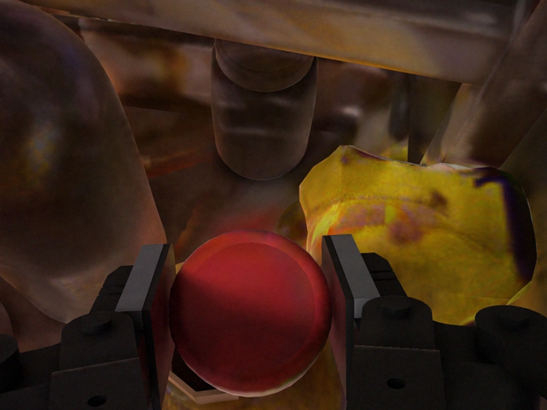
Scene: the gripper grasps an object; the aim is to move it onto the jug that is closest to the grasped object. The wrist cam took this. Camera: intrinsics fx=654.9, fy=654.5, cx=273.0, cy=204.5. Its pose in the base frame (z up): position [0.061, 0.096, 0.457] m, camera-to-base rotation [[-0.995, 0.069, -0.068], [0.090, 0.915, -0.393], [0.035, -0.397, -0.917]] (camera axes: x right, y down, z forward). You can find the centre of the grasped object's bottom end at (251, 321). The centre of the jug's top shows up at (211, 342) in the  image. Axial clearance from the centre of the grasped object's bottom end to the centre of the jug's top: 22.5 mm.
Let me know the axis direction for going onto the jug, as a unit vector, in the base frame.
[0.00, 0.00, -1.00]

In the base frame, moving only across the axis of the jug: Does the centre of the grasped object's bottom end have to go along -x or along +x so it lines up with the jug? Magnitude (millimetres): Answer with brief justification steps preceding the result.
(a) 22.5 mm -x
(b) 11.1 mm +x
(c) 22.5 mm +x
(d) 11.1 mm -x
Move right ≈ -11.0 mm, along [-1.00, 0.09, 0.00]
Move toward the bottom of the picture ≈ 0.6 mm, along [0.09, 1.00, 0.00]
x: -11.0 × -1.0 + 0.6 × 0.09 = 11.1 mm
So: b

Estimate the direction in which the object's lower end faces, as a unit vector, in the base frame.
[-0.02, -0.08, -1.00]

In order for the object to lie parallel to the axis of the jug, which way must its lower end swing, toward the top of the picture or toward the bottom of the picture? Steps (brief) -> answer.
Lower end at (251, 321)
20 mm back along its center line: (251, 307)
If it were straight, that would be at (252, 299)
The difference has a component of 7.6 px toward the bottom of the picture
At about 4.53 px/mm, that's 7.6 / 4.53 = 1.7 mm
Its top leans asin(1.7 / 20) = 5° that way, so its lower end points toward the top of the picture
So: down

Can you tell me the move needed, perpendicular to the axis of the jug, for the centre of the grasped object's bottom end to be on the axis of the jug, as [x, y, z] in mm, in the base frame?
[11.0, -0.4, 0.0]
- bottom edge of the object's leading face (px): (250, 397)
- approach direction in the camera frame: [-0.04, 0.40, 0.92]
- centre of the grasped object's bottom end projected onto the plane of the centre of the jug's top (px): (251, 340)
